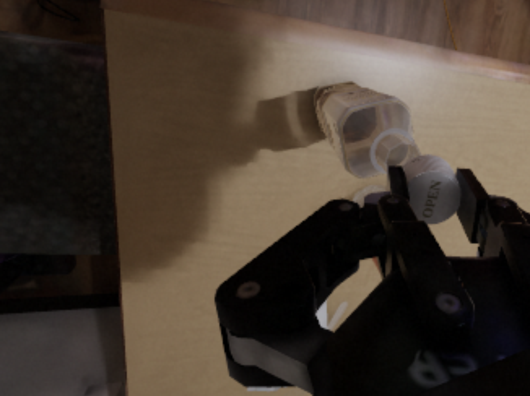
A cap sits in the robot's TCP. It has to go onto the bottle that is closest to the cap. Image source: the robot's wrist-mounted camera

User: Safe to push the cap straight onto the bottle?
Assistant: Not yet. Swing the cap's back end 17° right, pivoting on its leading end. Shift the cap 1 mm left and 3 mm toward the top of the picture. Then push it straight on.
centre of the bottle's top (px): [403, 160]
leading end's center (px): [425, 181]
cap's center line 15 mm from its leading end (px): [430, 193]
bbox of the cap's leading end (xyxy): [397, 154, 454, 206]
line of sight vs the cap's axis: 25°
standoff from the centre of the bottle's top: 29 mm
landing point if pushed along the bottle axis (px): [405, 164]
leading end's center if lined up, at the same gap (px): [423, 177]
